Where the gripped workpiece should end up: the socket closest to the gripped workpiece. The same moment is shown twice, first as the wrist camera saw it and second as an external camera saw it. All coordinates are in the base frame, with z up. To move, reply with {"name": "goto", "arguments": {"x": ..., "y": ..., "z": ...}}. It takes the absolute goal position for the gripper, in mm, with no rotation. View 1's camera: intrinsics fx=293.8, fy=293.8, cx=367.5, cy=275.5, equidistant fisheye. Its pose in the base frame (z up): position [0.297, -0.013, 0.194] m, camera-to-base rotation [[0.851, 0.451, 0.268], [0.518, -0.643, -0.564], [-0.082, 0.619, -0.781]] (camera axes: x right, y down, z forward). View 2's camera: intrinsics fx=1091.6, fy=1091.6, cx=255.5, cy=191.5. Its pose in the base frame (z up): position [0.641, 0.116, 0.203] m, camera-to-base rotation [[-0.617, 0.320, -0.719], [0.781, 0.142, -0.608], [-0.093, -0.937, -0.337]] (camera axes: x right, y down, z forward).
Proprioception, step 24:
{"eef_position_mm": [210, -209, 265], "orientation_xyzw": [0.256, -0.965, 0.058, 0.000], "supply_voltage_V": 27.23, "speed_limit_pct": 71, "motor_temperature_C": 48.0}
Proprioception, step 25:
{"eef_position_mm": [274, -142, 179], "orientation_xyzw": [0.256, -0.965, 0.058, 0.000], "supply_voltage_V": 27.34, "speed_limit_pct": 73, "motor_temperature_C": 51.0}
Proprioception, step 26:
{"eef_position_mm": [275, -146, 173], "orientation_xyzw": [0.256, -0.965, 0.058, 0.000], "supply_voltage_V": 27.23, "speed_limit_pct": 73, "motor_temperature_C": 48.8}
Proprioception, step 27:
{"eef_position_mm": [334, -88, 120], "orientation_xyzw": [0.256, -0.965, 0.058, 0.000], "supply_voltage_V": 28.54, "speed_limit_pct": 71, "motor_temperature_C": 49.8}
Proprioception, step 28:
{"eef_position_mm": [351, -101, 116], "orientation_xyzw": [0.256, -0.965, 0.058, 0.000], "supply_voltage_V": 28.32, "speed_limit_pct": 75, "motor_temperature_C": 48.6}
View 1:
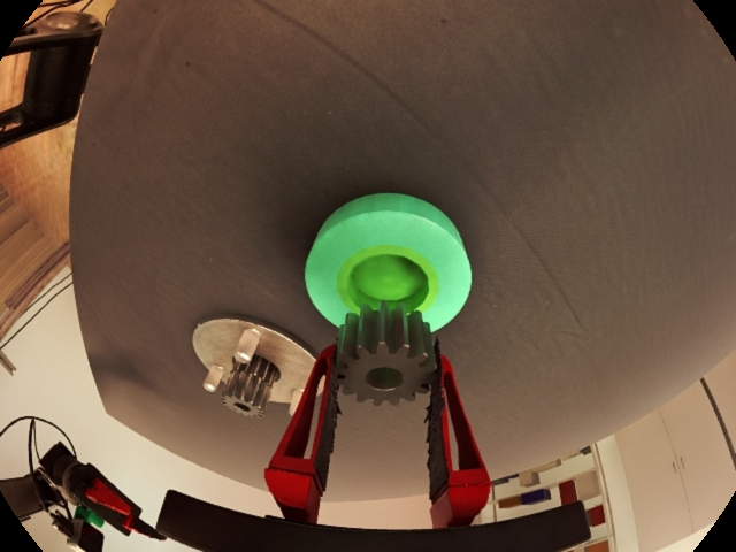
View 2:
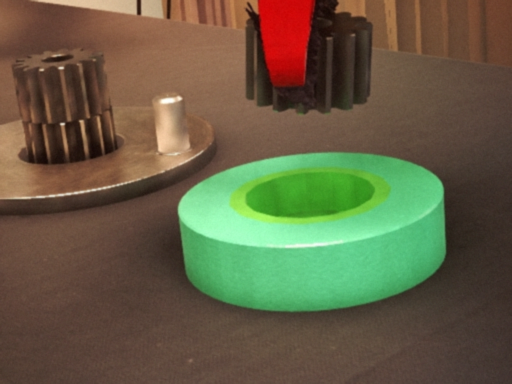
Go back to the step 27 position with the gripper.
{"name": "goto", "arguments": {"x": 334, "y": -88, "z": 120}}
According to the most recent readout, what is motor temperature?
48.6 C
